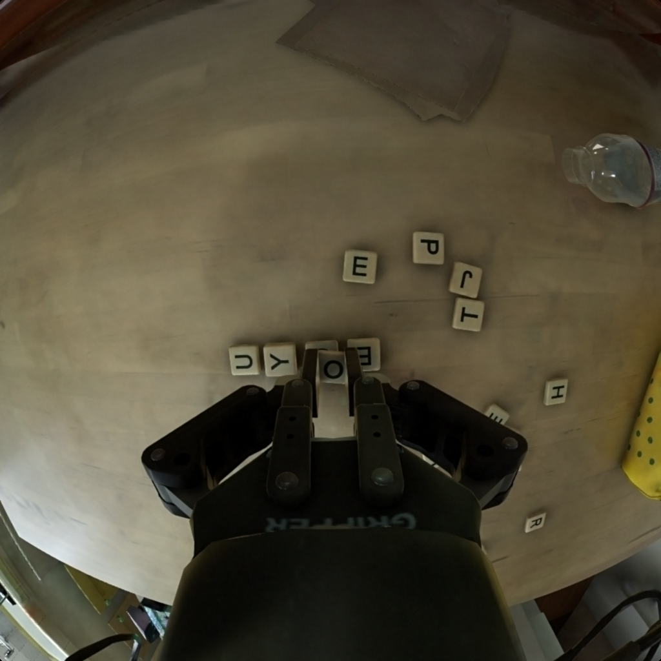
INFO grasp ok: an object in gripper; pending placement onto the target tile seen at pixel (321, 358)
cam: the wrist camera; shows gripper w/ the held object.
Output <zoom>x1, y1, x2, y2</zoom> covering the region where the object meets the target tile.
<zoom>280, 300, 390, 410</zoom>
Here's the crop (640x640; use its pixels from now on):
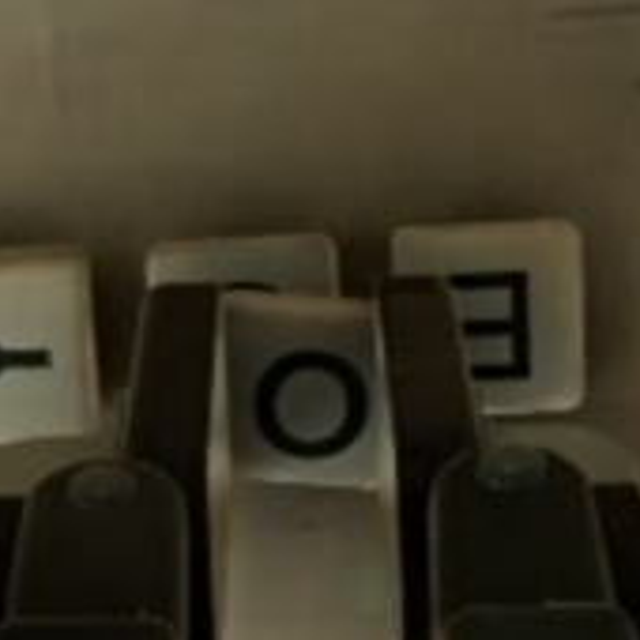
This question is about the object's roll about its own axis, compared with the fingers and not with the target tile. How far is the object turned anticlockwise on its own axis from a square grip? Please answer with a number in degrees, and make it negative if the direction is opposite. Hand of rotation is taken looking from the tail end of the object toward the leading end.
-6
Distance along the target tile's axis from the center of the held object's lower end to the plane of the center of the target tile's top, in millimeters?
Hard to tell when looking along the axis: roughly 0 to 10 mm. A look from the side would help.
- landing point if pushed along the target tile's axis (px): (311, 368)
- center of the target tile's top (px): (243, 337)
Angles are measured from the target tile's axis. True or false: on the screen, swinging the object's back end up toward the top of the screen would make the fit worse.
False
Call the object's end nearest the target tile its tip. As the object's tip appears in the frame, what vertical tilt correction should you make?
Tip tilted down
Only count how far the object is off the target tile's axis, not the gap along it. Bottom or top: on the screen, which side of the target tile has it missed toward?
bottom
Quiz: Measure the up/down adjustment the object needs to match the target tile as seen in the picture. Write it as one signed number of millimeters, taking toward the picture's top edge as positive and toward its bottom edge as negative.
+3.2 mm
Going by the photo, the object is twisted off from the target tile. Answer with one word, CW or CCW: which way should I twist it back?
CCW
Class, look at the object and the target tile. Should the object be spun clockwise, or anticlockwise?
anticlockwise
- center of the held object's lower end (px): (309, 381)
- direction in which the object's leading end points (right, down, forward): [0.03, -0.37, 0.93]
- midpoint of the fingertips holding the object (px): (305, 376)
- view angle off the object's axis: 28 degrees
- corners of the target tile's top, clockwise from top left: (142, 249), (332, 239), (343, 424), (157, 433)
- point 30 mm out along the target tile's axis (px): (217, 417)
